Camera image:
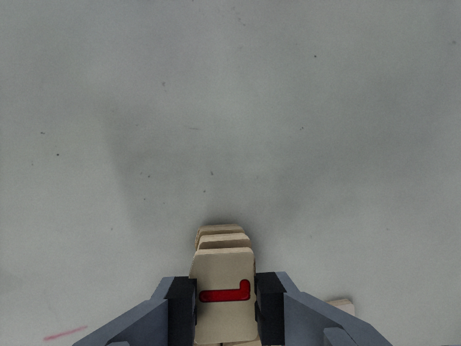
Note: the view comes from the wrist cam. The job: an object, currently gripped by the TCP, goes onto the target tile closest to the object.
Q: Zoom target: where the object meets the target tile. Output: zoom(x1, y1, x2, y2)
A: zoom(140, 196, 290, 346)
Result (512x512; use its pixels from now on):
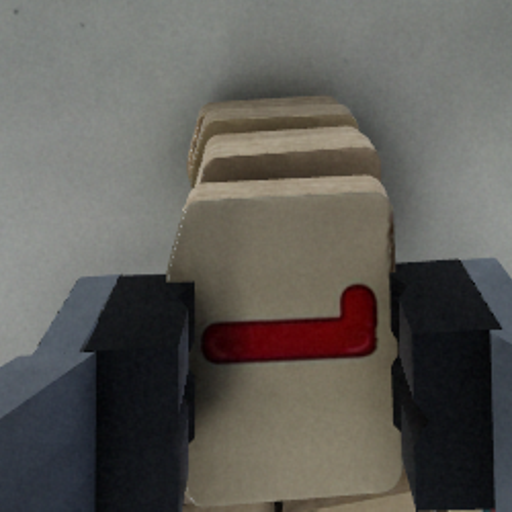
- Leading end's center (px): (283, 317)
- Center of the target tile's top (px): (289, 273)
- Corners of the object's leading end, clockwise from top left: (172, 184), (384, 173), (394, 451), (176, 468)
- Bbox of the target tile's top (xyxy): [191, 146, 386, 402]
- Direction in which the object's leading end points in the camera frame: [-0.06, 0.06, 1.00]
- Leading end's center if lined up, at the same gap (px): (296, 312)
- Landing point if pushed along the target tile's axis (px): (278, 277)
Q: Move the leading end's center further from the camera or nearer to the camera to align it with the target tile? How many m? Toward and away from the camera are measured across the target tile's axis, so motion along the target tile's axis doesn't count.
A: 0.0002 m nearer
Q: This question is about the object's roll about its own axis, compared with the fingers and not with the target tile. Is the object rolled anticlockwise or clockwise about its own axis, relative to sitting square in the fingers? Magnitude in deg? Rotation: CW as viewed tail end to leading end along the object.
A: 1° anticlockwise
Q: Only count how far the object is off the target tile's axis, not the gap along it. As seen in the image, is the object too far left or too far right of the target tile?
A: Too far left
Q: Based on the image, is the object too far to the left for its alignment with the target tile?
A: Yes
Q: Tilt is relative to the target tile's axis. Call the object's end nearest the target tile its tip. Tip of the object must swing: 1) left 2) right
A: 1
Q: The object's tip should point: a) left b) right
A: a
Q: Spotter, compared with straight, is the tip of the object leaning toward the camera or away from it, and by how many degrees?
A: Away from the camera, 5°
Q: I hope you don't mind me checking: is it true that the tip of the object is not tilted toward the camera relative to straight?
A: Yes
